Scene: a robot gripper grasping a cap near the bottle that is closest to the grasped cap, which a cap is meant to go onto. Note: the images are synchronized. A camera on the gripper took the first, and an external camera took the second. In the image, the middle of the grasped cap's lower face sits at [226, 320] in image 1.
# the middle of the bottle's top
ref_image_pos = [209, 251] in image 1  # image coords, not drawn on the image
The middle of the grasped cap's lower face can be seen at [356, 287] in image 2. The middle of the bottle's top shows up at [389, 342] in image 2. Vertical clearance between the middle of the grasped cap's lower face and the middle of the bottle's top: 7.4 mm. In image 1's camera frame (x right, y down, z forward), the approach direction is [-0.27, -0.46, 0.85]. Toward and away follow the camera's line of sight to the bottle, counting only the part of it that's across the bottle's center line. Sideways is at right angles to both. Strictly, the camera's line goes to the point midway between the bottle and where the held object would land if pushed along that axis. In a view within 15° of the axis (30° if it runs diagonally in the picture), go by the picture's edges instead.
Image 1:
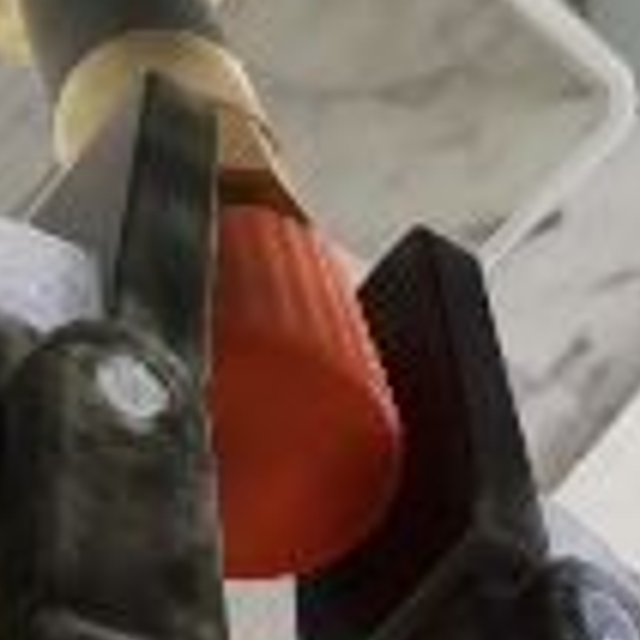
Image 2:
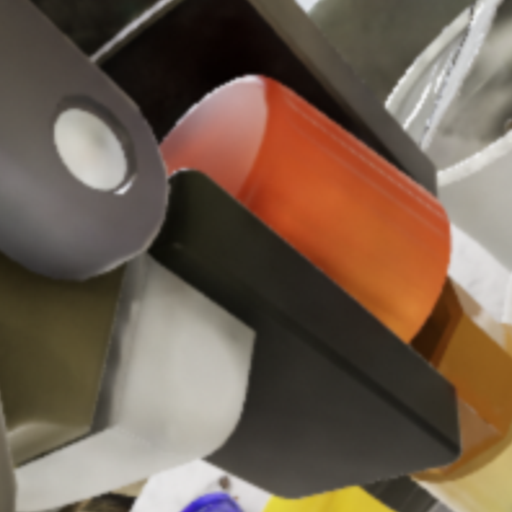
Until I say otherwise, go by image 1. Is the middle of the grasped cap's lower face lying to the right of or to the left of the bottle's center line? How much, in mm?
Left, 0.6 mm
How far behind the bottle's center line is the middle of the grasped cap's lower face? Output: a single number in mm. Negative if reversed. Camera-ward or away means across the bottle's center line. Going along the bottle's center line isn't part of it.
+2.0
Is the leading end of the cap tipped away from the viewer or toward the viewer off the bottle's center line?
Away
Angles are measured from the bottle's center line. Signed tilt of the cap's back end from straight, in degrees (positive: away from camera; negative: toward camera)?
-6°
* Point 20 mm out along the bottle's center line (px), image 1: [262, 395]
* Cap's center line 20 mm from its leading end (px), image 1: [243, 474]
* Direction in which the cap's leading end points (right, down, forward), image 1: [-0.12, -0.42, 0.90]
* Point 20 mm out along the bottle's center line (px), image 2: [252, 225]
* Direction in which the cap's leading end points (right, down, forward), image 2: [0.70, 0.48, 0.53]
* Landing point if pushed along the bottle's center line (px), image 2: [403, 328]
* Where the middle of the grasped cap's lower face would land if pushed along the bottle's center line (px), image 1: [208, 271]
